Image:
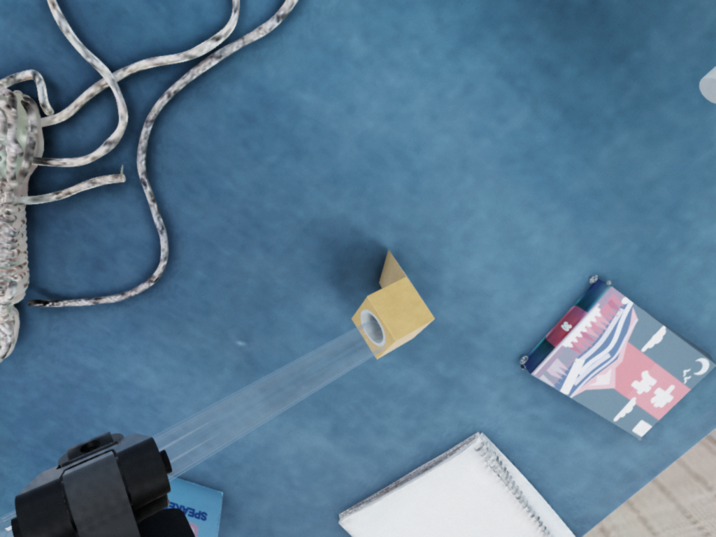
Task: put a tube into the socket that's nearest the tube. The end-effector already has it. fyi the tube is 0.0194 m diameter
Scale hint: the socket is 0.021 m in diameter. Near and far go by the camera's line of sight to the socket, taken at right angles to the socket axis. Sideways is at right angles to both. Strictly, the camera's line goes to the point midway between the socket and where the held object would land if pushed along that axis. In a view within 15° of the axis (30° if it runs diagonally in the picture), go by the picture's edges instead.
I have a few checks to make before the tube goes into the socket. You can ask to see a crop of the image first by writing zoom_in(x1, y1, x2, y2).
zoom_in(280, 250, 450, 420)
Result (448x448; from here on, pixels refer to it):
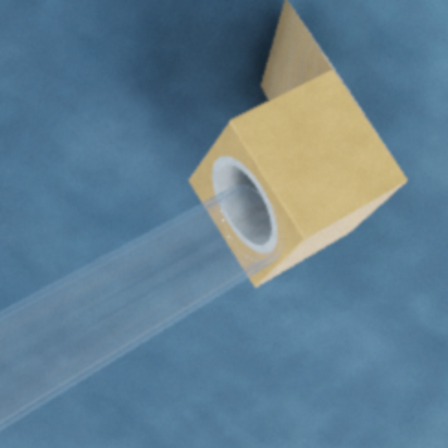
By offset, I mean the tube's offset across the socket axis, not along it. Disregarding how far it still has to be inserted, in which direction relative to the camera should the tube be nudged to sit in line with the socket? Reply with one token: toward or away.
away
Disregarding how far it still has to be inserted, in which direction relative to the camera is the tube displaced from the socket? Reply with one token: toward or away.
toward
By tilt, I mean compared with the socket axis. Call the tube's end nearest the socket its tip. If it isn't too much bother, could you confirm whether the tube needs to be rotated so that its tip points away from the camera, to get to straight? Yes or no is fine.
No
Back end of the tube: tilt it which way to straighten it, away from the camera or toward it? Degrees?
Away from the camera, 14°
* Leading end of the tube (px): (253, 223)
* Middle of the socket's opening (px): (243, 204)
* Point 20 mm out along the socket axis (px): (175, 242)
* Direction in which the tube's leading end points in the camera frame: [0.69, -0.28, 0.66]
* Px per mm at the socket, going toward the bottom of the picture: 4.2
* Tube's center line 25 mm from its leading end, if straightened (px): (163, 273)
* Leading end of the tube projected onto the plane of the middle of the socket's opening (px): (268, 215)
